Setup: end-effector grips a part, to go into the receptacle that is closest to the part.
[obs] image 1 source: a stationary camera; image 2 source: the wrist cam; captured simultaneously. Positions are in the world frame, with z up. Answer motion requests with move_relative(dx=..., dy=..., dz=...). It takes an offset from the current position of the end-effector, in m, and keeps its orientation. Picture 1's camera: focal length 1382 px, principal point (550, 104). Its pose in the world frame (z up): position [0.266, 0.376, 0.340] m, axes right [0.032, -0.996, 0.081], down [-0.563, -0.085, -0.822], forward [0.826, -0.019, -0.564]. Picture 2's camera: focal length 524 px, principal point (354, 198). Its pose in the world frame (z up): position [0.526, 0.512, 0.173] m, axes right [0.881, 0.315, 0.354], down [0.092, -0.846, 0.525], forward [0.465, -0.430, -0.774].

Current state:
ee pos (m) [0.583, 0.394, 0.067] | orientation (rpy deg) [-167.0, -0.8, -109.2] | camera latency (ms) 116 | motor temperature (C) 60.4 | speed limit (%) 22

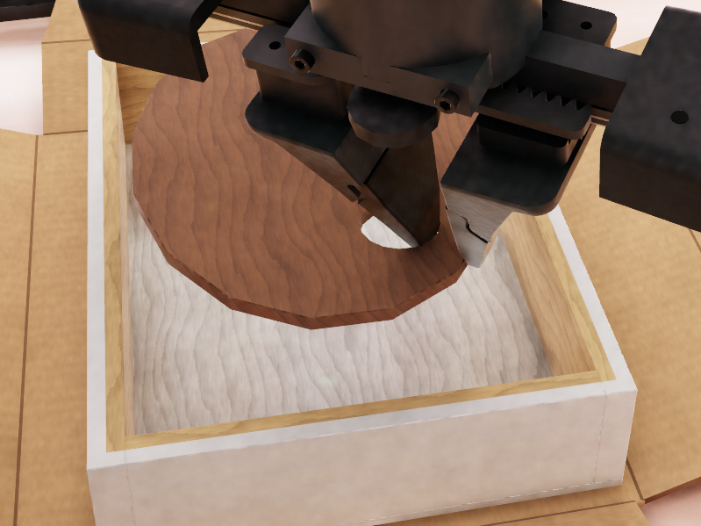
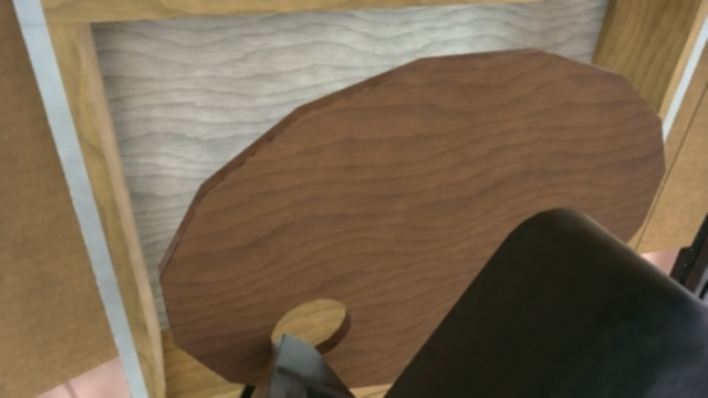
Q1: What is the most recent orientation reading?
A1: [-167.0, -0.8, -109.2]

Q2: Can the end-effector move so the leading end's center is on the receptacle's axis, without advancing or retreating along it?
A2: move_relative(dx=0.006, dy=-0.002, dz=0.000)

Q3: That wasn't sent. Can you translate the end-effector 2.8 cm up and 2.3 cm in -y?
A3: move_relative(dx=0.000, dy=-0.023, dz=0.028)
